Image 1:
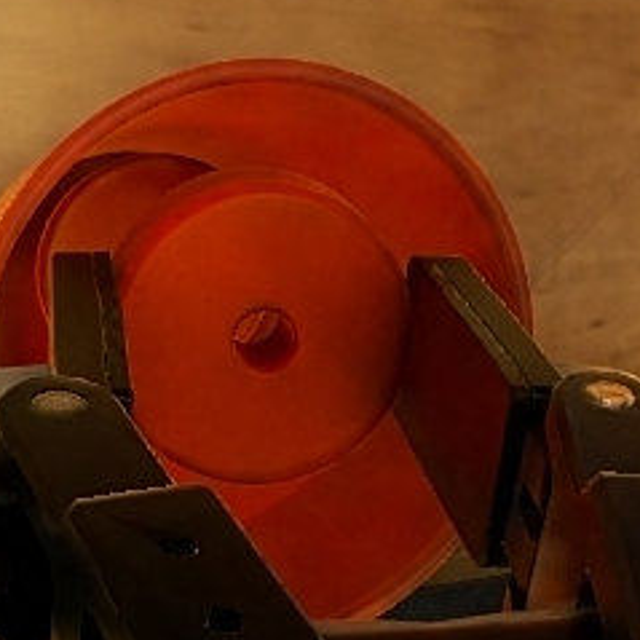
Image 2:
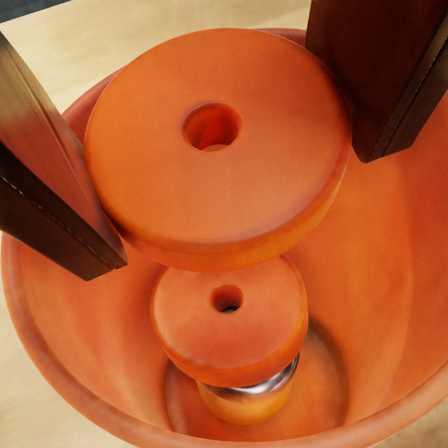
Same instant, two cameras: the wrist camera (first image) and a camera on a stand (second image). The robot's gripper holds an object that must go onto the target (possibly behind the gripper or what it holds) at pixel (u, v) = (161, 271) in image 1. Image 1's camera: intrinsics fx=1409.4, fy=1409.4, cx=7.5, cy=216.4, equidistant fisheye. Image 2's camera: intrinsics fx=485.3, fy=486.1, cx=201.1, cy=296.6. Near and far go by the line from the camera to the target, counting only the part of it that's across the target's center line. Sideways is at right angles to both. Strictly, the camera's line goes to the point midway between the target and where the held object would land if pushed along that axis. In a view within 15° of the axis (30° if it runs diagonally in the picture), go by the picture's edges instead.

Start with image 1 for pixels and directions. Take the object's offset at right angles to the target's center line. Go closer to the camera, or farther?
Closer.

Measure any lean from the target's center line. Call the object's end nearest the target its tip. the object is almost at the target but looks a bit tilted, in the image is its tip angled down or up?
its tip is angled up.

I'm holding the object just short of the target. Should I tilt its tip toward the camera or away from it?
Toward the camera.

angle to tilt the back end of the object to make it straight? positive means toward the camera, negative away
-3.2°
